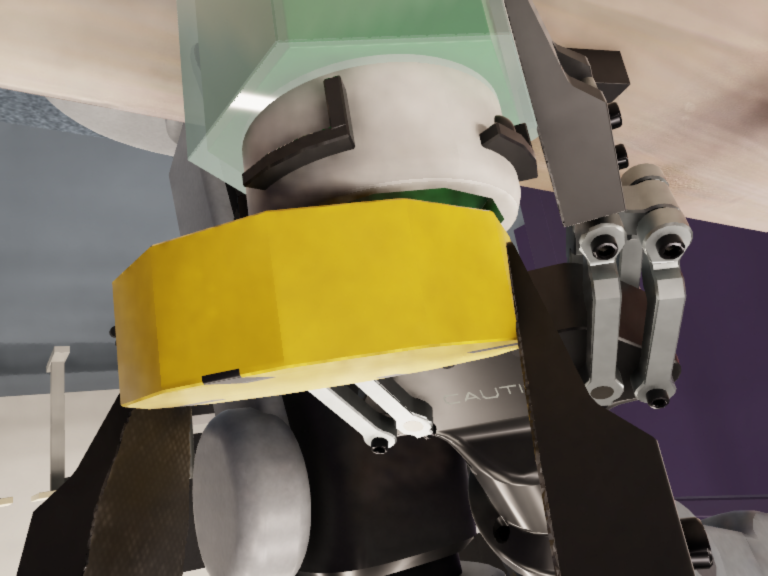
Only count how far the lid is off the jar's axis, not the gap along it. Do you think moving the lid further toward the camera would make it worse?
Yes
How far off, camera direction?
1 mm too close to the camera.
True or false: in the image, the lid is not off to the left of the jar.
False
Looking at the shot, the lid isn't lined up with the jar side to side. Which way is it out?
Left
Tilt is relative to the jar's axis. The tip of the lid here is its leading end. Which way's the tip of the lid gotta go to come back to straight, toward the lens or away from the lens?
Away
